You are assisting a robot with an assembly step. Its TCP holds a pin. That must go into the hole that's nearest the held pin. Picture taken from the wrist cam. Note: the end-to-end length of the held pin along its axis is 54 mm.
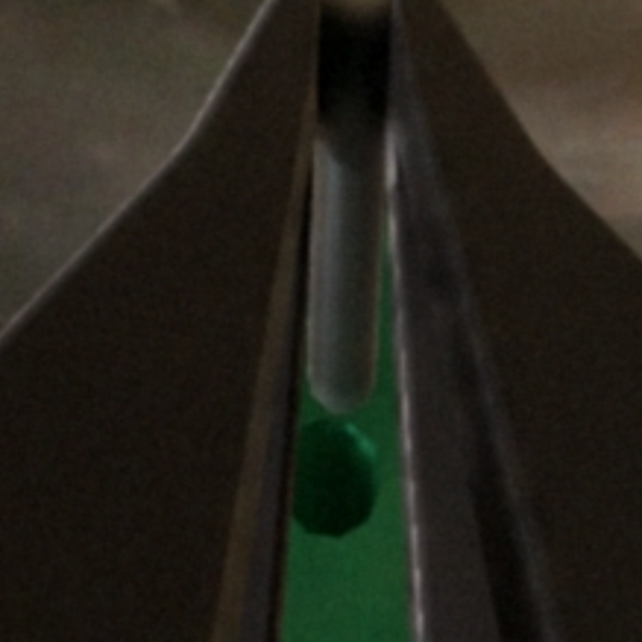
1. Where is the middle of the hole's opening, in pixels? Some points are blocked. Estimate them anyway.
(328, 475)

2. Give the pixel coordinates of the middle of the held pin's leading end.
(341, 385)

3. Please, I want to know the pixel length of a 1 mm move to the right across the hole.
9.1

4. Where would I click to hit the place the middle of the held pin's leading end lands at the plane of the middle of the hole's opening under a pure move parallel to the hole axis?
(338, 445)

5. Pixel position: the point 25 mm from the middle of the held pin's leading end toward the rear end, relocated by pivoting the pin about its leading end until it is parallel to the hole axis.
(349, 214)

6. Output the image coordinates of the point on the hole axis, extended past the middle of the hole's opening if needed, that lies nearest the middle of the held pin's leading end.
(331, 415)

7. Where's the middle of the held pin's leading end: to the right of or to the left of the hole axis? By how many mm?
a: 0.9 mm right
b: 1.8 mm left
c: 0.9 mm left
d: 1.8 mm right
a

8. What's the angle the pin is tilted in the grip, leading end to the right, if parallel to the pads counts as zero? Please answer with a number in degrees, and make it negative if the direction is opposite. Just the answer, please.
0

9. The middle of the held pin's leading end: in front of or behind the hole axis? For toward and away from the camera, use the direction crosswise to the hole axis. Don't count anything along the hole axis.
behind
